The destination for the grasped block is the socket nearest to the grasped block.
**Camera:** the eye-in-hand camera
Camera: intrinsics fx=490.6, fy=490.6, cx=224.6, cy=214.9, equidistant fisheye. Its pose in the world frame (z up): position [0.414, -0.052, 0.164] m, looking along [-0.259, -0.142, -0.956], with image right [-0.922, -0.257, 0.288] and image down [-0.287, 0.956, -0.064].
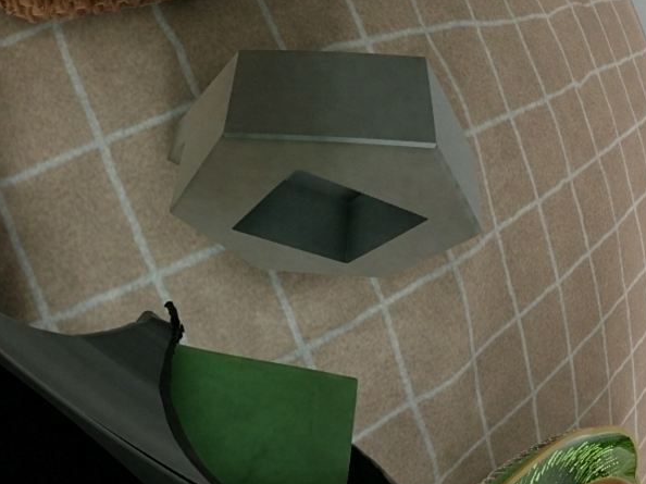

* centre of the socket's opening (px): (325, 224)
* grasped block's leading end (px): (229, 366)
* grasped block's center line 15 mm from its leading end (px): (217, 445)
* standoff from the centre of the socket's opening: 40.0 mm
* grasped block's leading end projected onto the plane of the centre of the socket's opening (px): (256, 181)
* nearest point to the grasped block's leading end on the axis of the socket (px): (311, 388)

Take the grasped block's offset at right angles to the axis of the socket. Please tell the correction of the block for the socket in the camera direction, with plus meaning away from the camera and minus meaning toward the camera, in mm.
+17.4 mm

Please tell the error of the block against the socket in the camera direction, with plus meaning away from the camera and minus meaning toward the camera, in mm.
-17.4 mm

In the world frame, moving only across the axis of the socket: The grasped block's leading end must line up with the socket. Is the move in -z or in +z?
-z

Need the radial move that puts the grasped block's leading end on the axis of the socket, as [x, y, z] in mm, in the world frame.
[-22.6, 2.7, -8.0]

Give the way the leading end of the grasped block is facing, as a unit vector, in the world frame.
[0.00, -0.95, -0.32]

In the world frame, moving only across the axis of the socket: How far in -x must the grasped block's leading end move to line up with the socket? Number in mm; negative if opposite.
22.6

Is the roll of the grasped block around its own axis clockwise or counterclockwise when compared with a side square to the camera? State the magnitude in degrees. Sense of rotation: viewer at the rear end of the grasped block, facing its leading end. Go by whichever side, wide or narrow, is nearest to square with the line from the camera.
clockwise, 19.9 degrees
